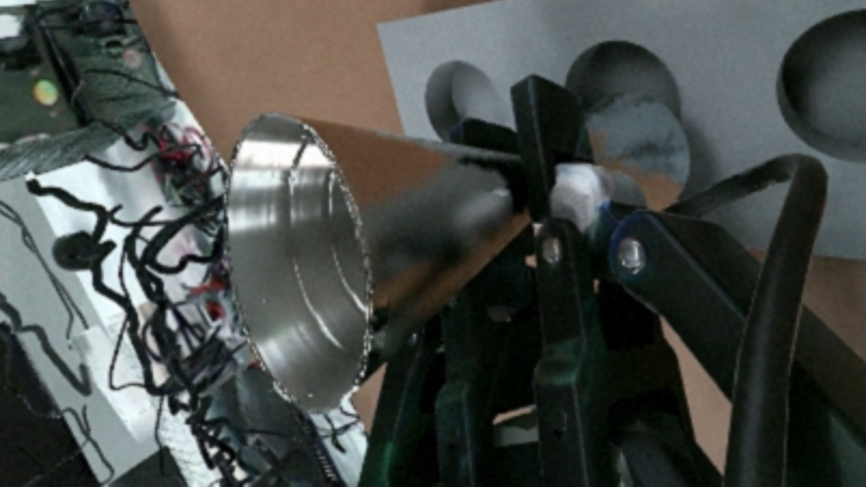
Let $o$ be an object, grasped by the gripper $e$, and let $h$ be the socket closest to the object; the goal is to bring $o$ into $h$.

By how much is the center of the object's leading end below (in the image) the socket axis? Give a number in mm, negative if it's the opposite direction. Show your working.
Leading end at (629, 153), socket at (619, 102)
Gap along the axis ≈ 11.0 mm
Pushed straight in, it lands at (640, 143)
Its miss has a component of 36.8 px down in the image
Scale that way ≈ 2.54 px/mm
Offset = 36.8 / 2.54 = 14.5 mm
Final answer: 14.5
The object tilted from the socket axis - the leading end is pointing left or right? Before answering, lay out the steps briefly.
Leading end at (629, 153)
50 mm back along its center line: (541, 180)
If it were straight, that would be at (562, 222)
The difference has a component of 24.0 px left
At about 3.39 px/mm, that's 24.0 / 3.39 = 7.1 mm
Its tail end leans asin(7.1 / 50) = 8° that way, so its leading end points right
Final answer: Right
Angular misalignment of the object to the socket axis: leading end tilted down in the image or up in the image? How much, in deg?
Down, 11°
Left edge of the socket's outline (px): (564, 92)
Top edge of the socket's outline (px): (621, 40)
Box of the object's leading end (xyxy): [577, 91, 690, 216]
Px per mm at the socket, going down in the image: 2.6
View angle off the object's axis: 29°
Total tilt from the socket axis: 14°
